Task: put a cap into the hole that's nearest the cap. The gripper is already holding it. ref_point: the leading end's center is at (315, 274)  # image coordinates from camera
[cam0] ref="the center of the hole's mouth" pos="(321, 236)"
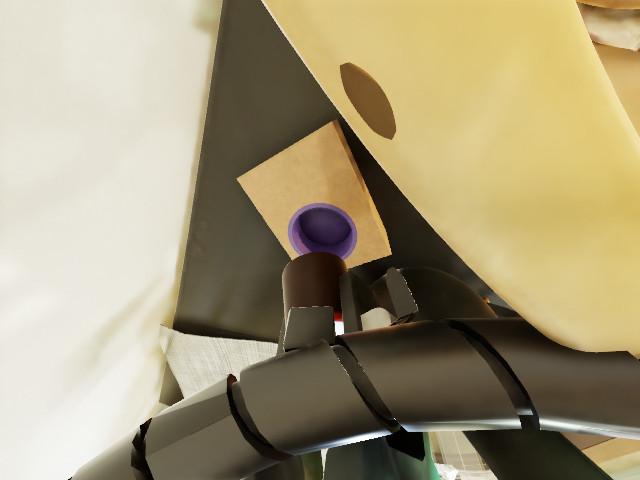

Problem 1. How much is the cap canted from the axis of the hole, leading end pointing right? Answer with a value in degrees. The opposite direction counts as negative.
-19
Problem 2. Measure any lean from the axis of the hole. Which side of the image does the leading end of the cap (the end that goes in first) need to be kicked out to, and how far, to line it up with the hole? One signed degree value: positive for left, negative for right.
-19°
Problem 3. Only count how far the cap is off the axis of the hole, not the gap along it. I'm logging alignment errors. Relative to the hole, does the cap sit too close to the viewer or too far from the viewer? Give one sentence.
It sits too far from the viewer.
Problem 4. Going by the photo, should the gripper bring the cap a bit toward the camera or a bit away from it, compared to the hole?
A bit toward the camera, 7 mm.
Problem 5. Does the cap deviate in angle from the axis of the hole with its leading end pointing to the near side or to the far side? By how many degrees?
7° to the near side
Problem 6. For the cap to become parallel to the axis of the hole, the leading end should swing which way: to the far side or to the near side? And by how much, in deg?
7° to the far side
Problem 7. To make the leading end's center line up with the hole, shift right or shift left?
left
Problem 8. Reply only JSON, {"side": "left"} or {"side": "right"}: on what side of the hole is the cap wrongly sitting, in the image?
{"side": "right"}
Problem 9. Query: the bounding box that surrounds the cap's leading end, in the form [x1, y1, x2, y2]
[282, 251, 346, 294]
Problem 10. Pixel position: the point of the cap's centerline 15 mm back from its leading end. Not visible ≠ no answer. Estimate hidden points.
(319, 296)
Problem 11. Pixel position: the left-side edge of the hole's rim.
(291, 228)
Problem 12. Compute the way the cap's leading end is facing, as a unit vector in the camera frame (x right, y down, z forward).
[-0.16, -0.65, 0.74]
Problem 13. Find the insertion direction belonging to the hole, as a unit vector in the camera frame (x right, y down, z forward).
[0.14, -0.50, 0.86]
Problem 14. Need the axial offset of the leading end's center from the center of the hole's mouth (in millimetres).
33
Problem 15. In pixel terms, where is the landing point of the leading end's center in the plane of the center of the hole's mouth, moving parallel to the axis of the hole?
(322, 245)
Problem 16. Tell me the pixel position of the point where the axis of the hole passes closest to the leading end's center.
(313, 264)
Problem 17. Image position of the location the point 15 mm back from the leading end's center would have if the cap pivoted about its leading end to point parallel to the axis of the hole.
(310, 292)
